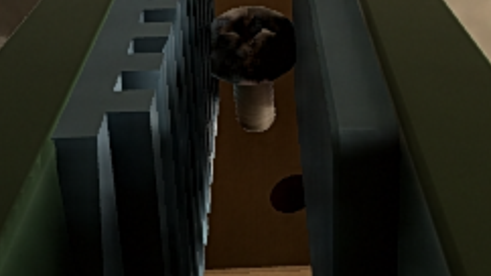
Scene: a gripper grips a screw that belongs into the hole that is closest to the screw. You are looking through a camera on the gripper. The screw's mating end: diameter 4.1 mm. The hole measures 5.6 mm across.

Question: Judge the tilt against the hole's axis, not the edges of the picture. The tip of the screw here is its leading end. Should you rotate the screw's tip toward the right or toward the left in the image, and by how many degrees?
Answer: Toward the right, 13°
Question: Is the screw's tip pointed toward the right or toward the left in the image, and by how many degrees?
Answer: Toward the left, 13°
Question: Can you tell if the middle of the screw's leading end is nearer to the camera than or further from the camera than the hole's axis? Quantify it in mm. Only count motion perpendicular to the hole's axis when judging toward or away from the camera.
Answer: nearer, 2.4 mm
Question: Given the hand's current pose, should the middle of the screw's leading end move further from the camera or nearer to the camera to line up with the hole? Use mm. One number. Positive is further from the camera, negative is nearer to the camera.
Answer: 2.4
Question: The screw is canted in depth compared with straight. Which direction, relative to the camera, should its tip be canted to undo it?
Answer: Toward the camera
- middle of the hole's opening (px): [292, 193]
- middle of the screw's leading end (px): [255, 118]
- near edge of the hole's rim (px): [299, 210]
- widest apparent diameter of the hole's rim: 47 px
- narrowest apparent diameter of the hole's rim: 35 px
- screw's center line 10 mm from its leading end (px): [250, 52]
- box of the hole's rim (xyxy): [270, 174, 314, 213]
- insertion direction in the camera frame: [0.30, 0.81, 0.51]
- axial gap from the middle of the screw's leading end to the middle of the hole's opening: 15.3 mm
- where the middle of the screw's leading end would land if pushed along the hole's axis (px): [295, 208]
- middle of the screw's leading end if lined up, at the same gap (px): [253, 104]
